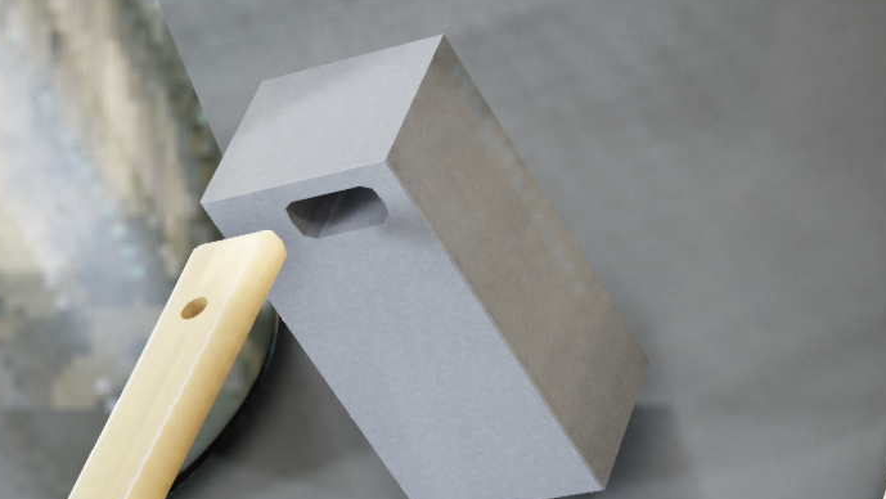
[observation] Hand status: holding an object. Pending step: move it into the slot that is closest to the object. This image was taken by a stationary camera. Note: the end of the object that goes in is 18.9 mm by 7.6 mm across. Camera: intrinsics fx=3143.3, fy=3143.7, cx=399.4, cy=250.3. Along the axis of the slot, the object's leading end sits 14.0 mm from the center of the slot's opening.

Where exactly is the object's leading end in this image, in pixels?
(243, 246)

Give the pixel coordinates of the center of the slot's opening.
(337, 212)

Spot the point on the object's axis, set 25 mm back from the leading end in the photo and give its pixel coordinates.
(194, 341)

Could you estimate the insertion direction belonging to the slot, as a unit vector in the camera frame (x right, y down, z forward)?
[0.30, -0.67, 0.68]

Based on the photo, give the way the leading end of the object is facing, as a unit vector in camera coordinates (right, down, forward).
[0.31, -0.67, 0.68]

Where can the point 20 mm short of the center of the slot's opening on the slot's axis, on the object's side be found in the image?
(303, 286)

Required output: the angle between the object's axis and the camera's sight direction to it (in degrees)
48

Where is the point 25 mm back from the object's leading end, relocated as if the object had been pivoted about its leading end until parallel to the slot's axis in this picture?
(195, 342)

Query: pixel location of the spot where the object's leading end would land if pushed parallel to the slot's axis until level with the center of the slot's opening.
(268, 195)

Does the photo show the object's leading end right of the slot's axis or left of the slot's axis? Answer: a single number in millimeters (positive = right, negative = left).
-12.9

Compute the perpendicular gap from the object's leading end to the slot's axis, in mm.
13.5
